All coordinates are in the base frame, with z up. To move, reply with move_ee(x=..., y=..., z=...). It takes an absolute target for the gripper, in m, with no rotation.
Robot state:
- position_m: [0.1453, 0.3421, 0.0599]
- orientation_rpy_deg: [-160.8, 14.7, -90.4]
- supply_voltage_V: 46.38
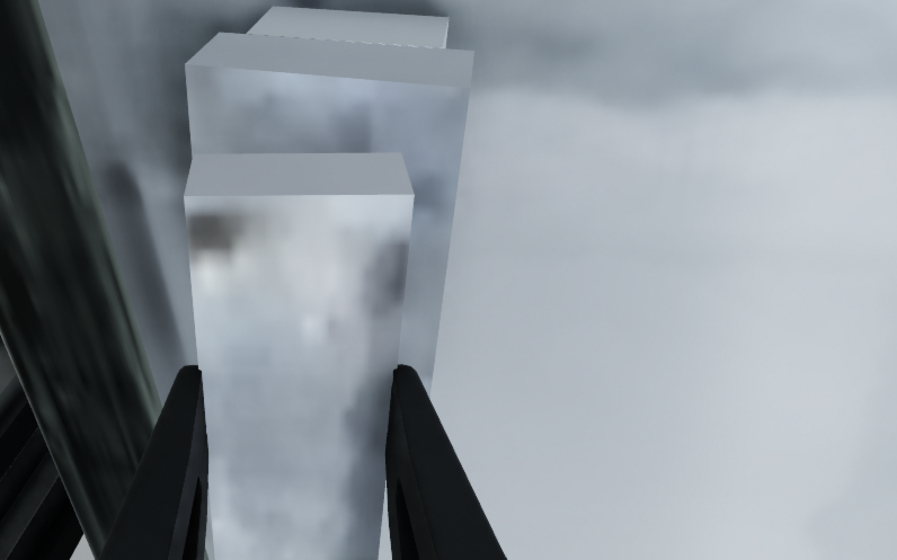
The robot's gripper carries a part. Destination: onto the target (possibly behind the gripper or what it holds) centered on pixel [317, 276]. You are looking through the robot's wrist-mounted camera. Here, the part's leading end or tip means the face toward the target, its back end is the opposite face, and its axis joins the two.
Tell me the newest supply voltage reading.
46.38 V

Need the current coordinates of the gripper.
[0.1453, 0.3421, 0.0599]
